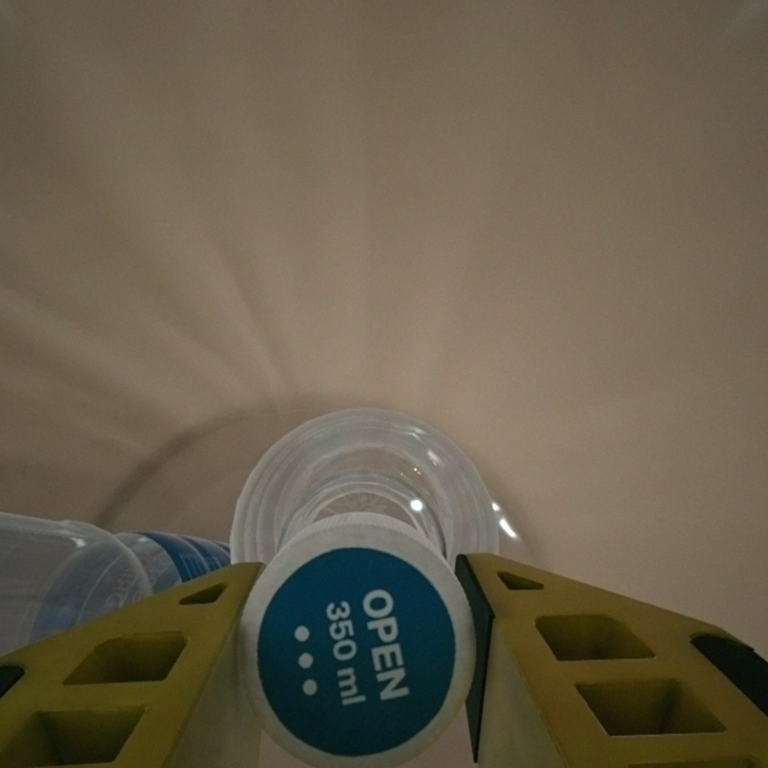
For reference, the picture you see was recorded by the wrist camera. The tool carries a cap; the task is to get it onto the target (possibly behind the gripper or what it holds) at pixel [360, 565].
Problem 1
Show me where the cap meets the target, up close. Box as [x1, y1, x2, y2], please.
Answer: [160, 298, 630, 768]
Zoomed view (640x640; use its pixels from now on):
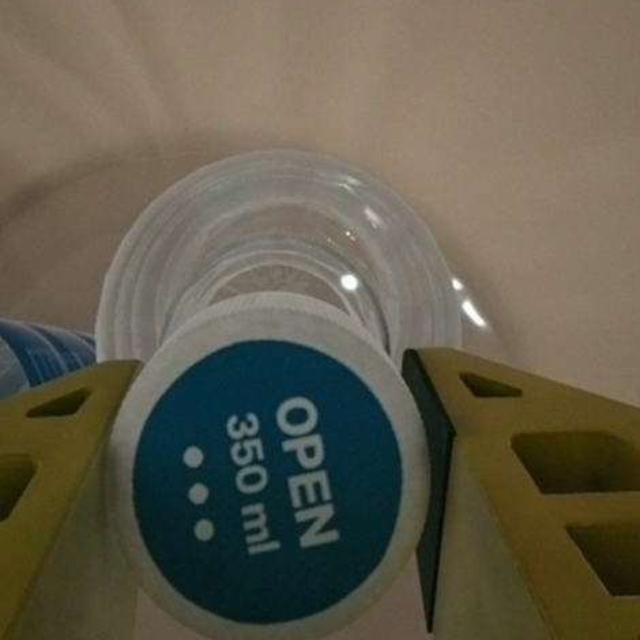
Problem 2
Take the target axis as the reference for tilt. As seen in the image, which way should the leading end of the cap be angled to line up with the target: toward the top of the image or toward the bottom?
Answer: bottom
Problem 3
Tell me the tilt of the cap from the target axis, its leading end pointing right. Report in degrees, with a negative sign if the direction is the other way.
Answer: -0.6
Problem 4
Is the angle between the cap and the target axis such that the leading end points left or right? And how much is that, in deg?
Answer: 0.6° left
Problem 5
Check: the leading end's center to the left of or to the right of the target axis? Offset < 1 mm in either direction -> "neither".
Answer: neither
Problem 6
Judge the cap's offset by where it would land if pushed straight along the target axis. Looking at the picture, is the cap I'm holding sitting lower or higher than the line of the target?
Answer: lower
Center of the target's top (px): (272, 363)
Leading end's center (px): (271, 434)
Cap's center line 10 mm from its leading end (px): (269, 462)
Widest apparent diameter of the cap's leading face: 293 px
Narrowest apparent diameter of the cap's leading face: 279 px
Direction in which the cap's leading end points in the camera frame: [-0.03, 0.13, 0.99]
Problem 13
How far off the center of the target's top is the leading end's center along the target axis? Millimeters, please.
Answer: Hard to tell when looking along the axis: probably 0 to 7 mm. A look from the side would settle it.
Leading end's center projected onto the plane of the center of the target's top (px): (271, 428)
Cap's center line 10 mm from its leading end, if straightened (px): (268, 456)
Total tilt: 3.4°
